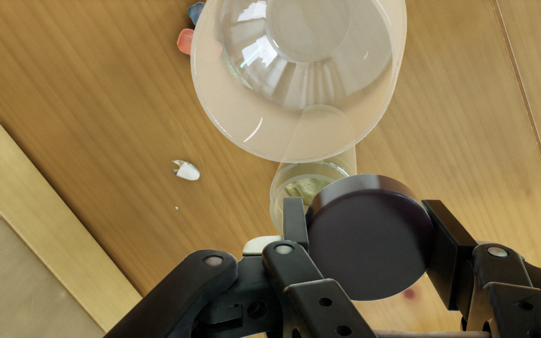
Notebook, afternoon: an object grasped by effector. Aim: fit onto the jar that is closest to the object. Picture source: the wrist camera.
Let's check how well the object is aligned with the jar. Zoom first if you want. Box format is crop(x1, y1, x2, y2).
crop(220, 10, 500, 290)
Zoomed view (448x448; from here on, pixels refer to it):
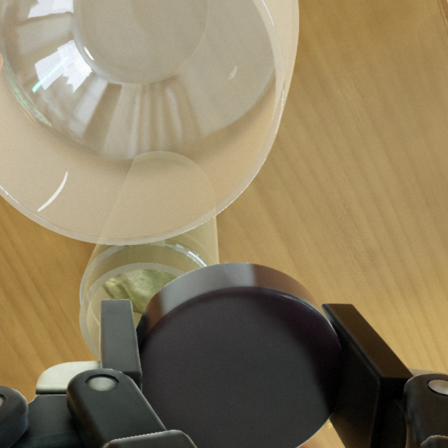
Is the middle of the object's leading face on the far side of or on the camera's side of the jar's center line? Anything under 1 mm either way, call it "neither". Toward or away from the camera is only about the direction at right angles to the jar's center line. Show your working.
Leading end at x=228, y=352, jar at x=147, y=323
Gap along the axis ≈ 35.9 mm
Pushed straight on, it lands at x=222, y=273
Its miss has a component of 51.7 px towards the camera
Scale that way ≈ 3.17 px/mm
Offset = 51.7 / 3.17 = 16.3 mm
Answer: Camera's side
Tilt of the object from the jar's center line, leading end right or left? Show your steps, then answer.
Leading end at x=228, y=352
10 mm back along its center line: x=236, y=377
If it were straight, that would be at x=230, y=379
The difference has a component of 5.8 px right
At about 4.9 px/mm, that's 5.8 / 4.9 = 1.2 mm
Its rear end leans asin(1.2 / 10) = 7° that way, so its leading end points left
Answer: Left
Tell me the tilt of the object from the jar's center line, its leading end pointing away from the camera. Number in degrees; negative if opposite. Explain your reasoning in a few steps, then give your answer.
If it were straight, the object would be seen about 35° from end-on
It's seen about 33° from end-on
Its rear end leans 35 - 33 = 2° towards the camera, so its leading end points away from the camera
Answer: 2
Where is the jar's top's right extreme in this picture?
x=218, y=325
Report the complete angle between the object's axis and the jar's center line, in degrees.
7°
